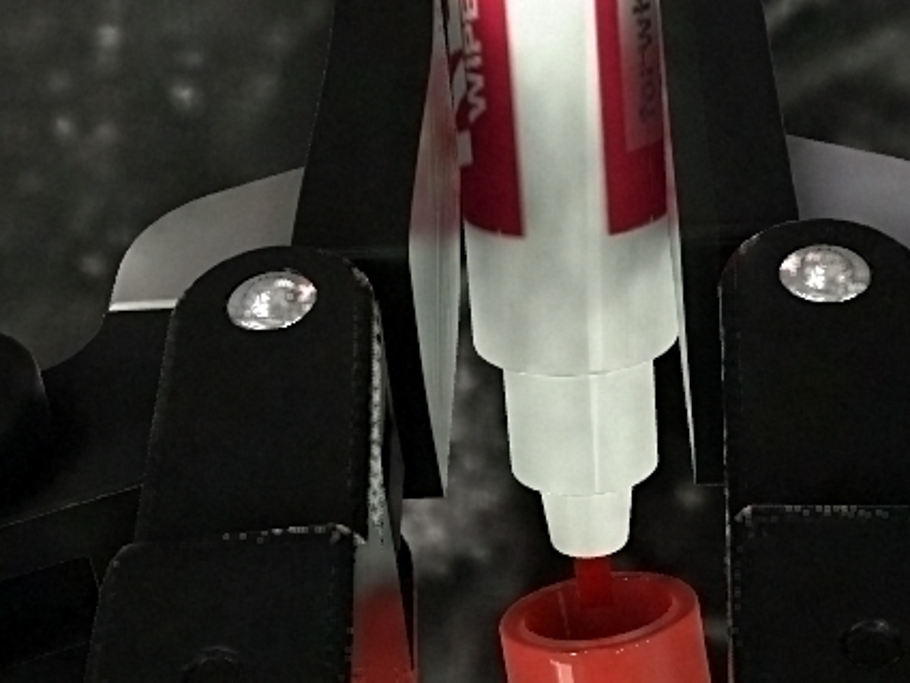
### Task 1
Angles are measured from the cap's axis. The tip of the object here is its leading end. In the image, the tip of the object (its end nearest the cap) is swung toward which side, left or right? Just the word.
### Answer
left
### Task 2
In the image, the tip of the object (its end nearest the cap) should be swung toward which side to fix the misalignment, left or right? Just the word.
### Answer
right
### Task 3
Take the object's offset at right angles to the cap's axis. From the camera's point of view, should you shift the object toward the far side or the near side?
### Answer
The far side
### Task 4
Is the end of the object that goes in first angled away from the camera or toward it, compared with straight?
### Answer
away
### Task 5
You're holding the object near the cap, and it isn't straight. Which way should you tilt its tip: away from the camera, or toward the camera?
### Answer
toward
